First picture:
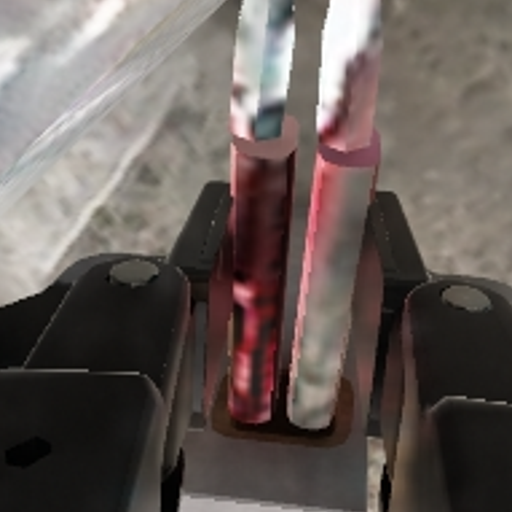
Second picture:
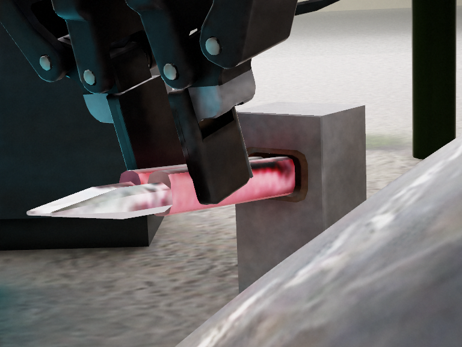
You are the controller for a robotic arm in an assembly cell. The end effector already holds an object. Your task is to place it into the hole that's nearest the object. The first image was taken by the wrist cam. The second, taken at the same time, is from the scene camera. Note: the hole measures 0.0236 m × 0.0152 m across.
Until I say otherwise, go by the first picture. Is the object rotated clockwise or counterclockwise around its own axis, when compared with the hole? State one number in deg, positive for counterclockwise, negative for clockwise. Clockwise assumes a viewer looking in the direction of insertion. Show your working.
Across its leading end, its midline runs from (231, 392) to (334, 401)
Matched to the hole, that would run from (231, 389) to (334, 404)
So it's rolled about 4° counterclockwise
Answer: 4
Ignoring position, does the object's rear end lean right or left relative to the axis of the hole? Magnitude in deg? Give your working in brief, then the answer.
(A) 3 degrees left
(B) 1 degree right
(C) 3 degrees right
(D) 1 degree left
Leading end at (282, 396)
50 mm back along its center line: (302, 206)
If it were straight, that would be at (285, 190)
The difference has a component of 16.9 px right
At about 5.87 px/mm, that's 16.9 / 5.87 = 2.9 mm
Its rear end leans asin(2.9 / 50) = 3° that way, so its leading end points left
Answer: C
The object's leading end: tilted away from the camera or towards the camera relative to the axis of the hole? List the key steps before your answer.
Leading end at (282, 396)
50 mm back along its center line: (302, 206)
If it were straight, that would be at (285, 190)
The difference has a component of 14.5 px towards the camera
At about 3.12 px/mm, that's 14.5 / 3.12 = 4.6 mm
Its rear end leans asin(4.6 / 50) = 5° that way, so its leading end points away from the camera
Answer: away
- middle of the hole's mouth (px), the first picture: (284, 403)
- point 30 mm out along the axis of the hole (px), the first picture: (285, 290)
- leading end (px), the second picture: (271, 175)
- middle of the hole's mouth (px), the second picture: (273, 174)
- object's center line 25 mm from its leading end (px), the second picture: (225, 182)
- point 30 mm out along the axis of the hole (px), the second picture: (223, 190)
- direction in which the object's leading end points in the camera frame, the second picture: [0.64, -0.09, 0.76]
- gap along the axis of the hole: 1.9 mm
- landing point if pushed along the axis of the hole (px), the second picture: (274, 174)
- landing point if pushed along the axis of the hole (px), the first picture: (282, 403)
